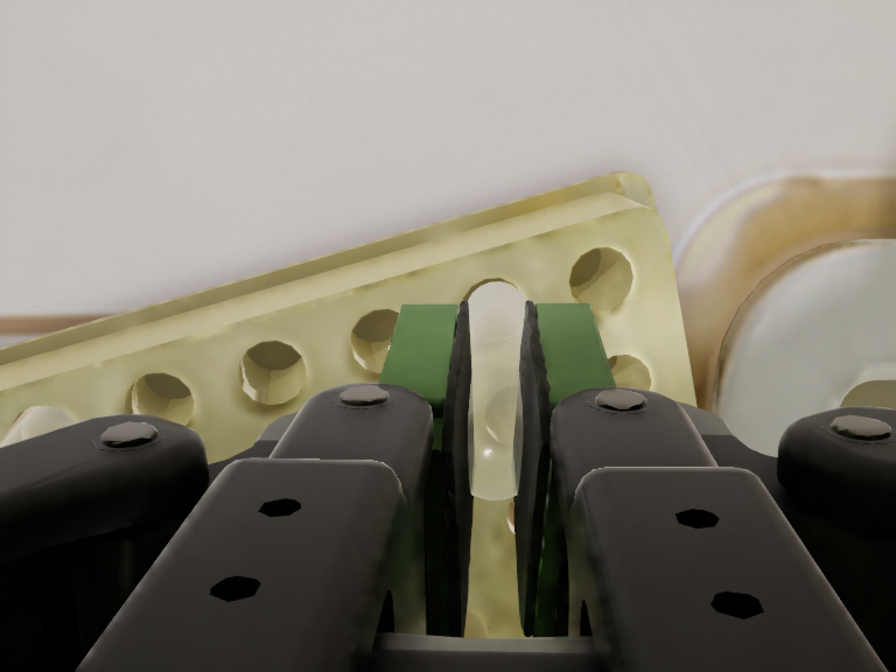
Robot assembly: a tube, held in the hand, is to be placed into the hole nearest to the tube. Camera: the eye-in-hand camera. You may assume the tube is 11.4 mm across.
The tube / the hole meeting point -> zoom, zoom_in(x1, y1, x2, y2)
zoom_in(410, 240, 600, 430)
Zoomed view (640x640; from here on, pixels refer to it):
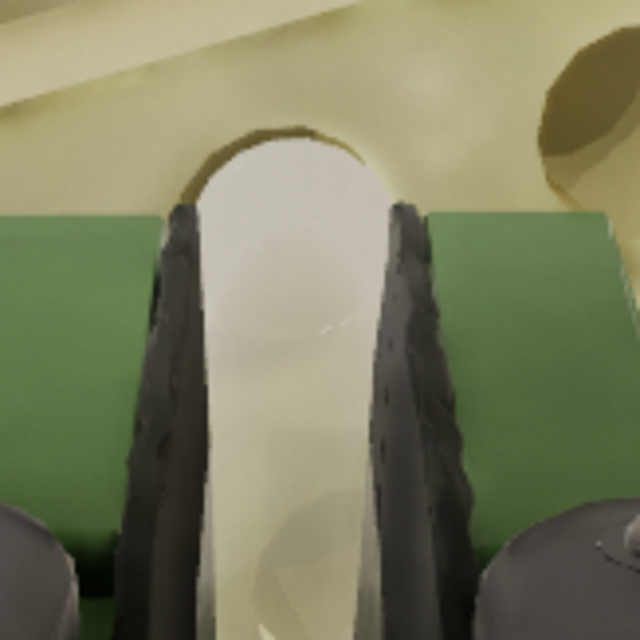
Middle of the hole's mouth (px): (282, 235)
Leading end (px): (294, 238)
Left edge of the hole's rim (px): (170, 238)
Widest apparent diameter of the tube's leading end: 211 px
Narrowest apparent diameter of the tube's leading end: 201 px
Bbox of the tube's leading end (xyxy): [191, 136, 398, 339]
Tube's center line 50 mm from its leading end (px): (289, 553)
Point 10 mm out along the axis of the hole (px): (317, 280)
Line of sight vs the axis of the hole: 17.5°
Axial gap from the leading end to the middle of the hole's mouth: 3.6 mm
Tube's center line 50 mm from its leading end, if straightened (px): (528, 542)
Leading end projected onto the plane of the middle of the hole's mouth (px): (282, 223)

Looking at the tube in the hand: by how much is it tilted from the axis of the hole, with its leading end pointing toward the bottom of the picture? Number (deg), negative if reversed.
-0.4

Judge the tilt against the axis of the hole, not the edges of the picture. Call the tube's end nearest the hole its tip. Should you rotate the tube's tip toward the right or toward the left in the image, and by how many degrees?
Toward the left, 10.9°

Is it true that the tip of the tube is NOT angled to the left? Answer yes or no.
yes

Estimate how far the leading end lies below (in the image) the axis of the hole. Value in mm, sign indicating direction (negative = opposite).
-0.7

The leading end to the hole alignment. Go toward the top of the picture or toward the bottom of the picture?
Down
